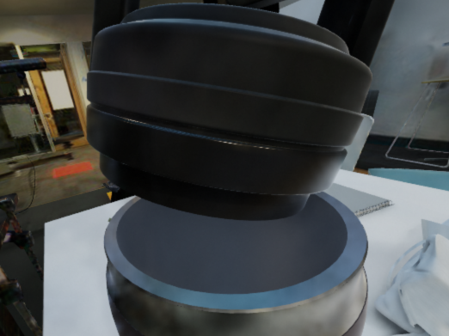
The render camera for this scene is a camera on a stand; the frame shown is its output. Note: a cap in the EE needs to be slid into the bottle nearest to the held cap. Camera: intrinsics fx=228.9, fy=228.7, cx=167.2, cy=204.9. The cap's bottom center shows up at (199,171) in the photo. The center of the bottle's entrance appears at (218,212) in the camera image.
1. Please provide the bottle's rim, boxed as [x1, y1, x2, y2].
[116, 176, 347, 293]

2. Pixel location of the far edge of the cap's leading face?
(199,152)

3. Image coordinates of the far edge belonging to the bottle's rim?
(214,176)

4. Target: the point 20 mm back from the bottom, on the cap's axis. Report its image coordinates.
(212,112)

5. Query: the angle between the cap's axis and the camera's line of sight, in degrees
74

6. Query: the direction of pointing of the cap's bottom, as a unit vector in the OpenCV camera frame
[-0.15, 0.89, 0.43]

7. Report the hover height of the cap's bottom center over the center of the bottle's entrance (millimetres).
11.6

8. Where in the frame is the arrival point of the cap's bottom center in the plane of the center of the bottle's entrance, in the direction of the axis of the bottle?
(201,200)

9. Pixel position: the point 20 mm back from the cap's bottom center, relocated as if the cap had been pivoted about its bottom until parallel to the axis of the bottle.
(195,112)

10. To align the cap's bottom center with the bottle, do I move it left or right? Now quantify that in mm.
5.8 mm right

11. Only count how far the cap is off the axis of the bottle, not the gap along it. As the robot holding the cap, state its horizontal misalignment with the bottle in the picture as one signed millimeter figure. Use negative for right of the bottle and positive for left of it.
+5.8 mm

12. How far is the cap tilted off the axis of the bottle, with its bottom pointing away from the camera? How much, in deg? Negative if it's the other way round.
-3

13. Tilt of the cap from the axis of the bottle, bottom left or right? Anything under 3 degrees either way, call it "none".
Left

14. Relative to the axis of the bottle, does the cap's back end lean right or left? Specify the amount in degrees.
16 degrees right

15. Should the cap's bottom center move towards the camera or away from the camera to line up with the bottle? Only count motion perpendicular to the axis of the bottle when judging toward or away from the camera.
Towards
